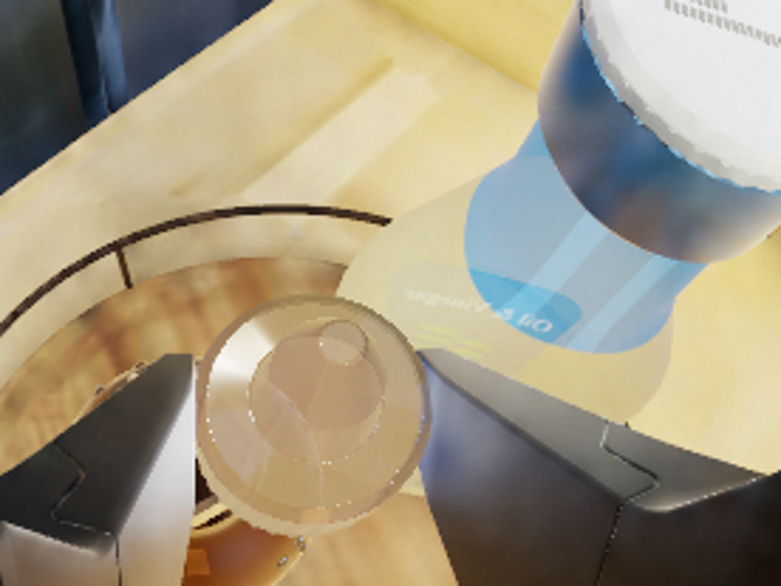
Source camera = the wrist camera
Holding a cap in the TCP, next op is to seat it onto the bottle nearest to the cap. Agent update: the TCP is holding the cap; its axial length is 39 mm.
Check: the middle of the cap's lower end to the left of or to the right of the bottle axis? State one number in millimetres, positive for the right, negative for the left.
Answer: 17.3
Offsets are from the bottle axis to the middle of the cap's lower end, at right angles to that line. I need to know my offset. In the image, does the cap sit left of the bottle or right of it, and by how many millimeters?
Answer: Right of it, 17.3 mm
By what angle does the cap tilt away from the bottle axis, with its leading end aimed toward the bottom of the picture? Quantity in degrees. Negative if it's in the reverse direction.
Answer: 0
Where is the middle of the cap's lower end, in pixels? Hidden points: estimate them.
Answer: (301, 431)
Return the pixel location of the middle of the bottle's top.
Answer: (179, 434)
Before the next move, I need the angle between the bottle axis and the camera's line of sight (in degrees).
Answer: 13
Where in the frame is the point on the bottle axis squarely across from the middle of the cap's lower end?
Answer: (178, 428)
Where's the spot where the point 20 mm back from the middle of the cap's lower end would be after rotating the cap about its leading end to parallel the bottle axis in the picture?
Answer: (318, 393)
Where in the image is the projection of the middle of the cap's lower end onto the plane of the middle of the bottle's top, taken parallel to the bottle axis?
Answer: (298, 437)
